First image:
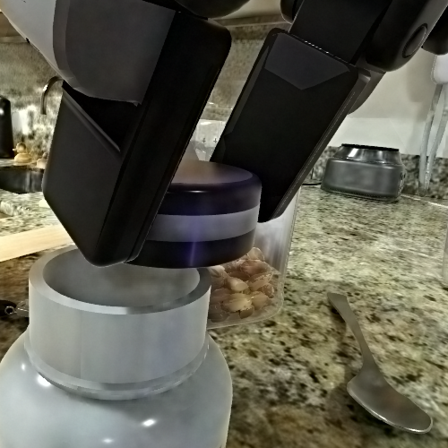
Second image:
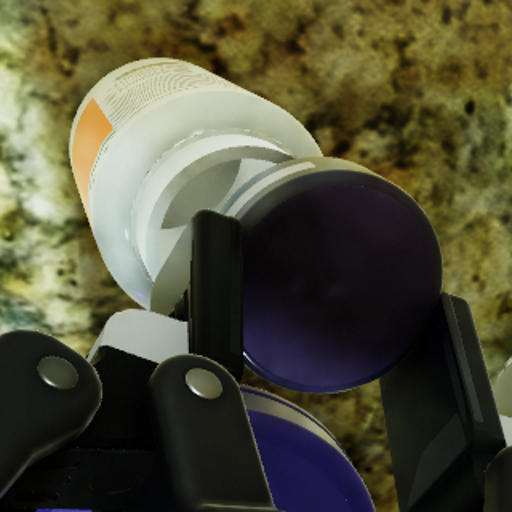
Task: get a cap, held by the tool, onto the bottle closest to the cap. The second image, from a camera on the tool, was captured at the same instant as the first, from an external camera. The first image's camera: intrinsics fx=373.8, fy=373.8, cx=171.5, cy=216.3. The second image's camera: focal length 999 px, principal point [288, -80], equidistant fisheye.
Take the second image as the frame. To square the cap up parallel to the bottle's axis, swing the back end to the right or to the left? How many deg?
2° right

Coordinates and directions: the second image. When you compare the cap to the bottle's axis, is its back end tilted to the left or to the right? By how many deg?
2° left

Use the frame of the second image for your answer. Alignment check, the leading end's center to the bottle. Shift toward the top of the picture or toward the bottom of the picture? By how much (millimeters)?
3.4 mm up

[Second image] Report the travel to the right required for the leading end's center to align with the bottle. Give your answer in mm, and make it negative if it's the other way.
-10.9

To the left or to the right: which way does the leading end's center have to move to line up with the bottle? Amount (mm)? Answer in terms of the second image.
10.9 mm left
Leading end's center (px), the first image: [162, 233]
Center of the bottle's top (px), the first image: [123, 269]
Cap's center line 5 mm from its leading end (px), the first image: [164, 211]
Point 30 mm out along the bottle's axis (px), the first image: [132, 116]
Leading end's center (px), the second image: [311, 264]
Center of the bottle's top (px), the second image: [244, 242]
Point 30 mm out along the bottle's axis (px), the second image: [290, 292]
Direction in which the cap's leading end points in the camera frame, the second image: [-0.25, 0.05, 0.97]
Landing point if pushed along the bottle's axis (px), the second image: [302, 255]
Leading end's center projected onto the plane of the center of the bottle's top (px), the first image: [160, 257]

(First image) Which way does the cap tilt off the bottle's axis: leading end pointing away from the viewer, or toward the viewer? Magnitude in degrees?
1° away
